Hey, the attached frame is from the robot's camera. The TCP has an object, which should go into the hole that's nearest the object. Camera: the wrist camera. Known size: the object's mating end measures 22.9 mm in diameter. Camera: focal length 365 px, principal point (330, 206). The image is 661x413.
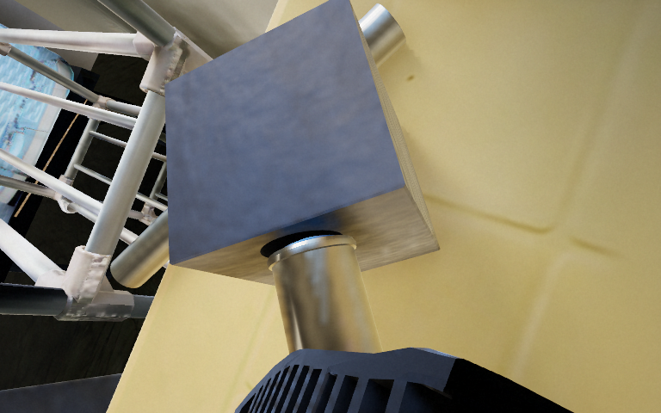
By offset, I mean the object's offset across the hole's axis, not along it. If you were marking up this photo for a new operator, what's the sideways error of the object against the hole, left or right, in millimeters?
Right, 1.9 mm
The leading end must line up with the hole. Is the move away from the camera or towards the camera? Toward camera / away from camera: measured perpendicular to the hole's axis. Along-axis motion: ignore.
away
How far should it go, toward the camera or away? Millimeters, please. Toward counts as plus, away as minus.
-9.5 mm
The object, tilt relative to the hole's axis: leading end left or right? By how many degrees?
left, 3 degrees
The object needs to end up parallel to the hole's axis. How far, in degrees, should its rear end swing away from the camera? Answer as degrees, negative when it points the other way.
-4
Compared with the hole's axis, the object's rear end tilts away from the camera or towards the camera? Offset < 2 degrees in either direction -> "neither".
away
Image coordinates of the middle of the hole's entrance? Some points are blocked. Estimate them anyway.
(302, 245)
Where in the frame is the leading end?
(308, 240)
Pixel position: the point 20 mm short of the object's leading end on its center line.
(328, 319)
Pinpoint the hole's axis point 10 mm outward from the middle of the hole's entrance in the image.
(308, 280)
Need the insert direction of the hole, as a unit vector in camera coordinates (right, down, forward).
[-0.19, -0.90, 0.38]
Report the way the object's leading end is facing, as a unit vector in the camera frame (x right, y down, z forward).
[-0.25, -0.92, 0.31]
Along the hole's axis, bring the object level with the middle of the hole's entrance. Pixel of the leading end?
(307, 233)
